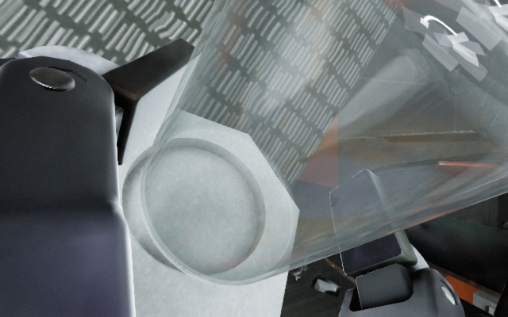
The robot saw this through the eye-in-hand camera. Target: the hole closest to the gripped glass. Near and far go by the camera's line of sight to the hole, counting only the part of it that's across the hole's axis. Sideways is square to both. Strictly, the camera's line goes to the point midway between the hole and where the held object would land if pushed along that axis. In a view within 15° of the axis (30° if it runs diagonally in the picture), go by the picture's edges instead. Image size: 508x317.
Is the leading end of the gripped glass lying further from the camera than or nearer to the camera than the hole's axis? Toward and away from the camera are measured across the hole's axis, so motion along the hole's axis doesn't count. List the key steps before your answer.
Leading end at (229, 192), hole at (206, 193)
Gap along the axis ≈ 22.2 mm
Pushed straight in, it lands at (211, 210)
Its miss has a component of 9.3 px nearer to the camera
Scale that way ≈ 1.5 px/mm
Offset = 9.3 / 1.5 = 6.2 mm
Final answer: nearer
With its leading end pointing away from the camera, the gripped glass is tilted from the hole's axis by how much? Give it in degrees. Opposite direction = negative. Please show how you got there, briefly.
Leading end at (229, 192)
50 mm back along its center line: (297, 127)
If it were straight, that would be at (297, 125)
The difference has a component of 1.3 px nearer to the camera
At about 1.25 px/mm, that's 1.3 / 1.25 = 1.0 mm
Its rear end leans asin(1.0 / 50) = 1° that way, so its leading end points further from the camera
Final answer: +1
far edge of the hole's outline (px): (240, 160)
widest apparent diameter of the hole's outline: 150 px
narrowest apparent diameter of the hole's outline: 130 px
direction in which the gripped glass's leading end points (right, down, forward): [-0.54, 0.55, 0.64]
